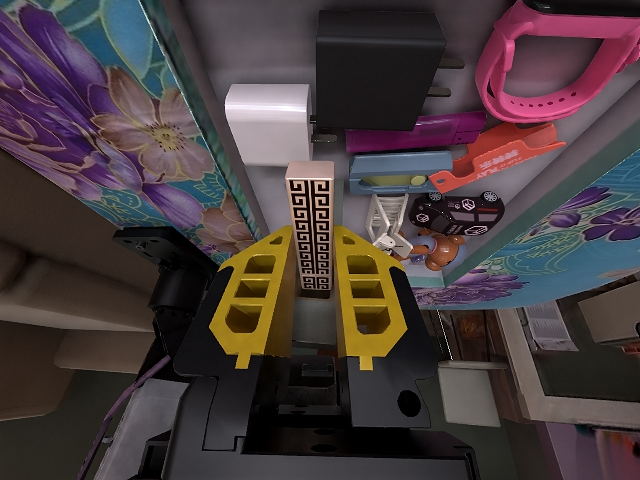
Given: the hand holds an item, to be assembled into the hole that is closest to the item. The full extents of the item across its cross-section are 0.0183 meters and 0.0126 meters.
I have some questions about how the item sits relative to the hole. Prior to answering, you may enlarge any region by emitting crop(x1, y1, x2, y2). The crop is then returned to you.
crop(250, 190, 380, 320)
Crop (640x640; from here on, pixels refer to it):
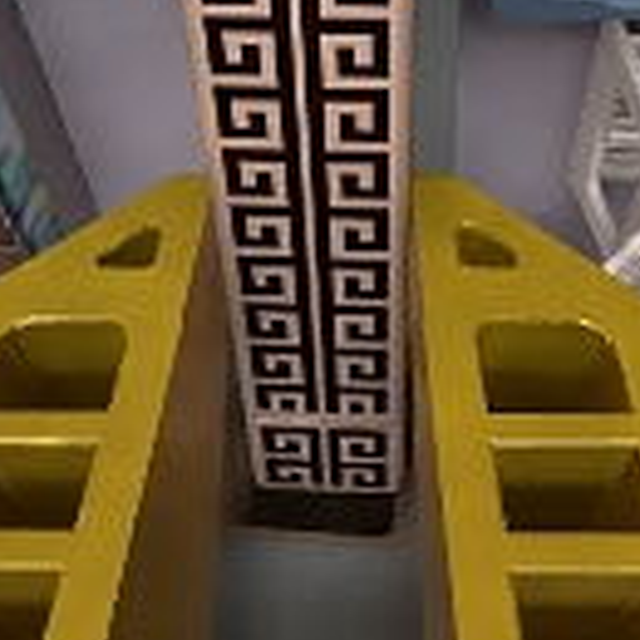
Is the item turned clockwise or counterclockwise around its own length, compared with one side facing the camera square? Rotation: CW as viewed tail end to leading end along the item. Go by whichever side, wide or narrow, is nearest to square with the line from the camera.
Clockwise
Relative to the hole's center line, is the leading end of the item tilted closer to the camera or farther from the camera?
Closer
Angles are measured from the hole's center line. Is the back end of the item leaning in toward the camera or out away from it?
away
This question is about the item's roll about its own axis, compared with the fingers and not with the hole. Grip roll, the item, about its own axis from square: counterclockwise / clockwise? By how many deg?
Clockwise, 2°
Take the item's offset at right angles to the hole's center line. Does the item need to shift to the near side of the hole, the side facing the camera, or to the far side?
near
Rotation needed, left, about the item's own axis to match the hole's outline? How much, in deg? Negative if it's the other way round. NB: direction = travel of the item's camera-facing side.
2
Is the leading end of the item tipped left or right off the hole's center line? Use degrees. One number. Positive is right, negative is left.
-1
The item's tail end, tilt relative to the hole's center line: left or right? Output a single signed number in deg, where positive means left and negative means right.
-1
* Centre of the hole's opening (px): (315, 473)
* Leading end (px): (329, 451)
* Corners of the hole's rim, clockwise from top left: (241, 411), (400, 422), (393, 538), (226, 525)
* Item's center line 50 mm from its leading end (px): (312, 173)
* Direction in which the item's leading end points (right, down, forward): [0.02, 0.66, 0.75]
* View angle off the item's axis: 32°
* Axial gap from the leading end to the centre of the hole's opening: 3.2 mm
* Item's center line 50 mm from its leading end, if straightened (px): (311, 267)
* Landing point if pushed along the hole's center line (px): (330, 460)
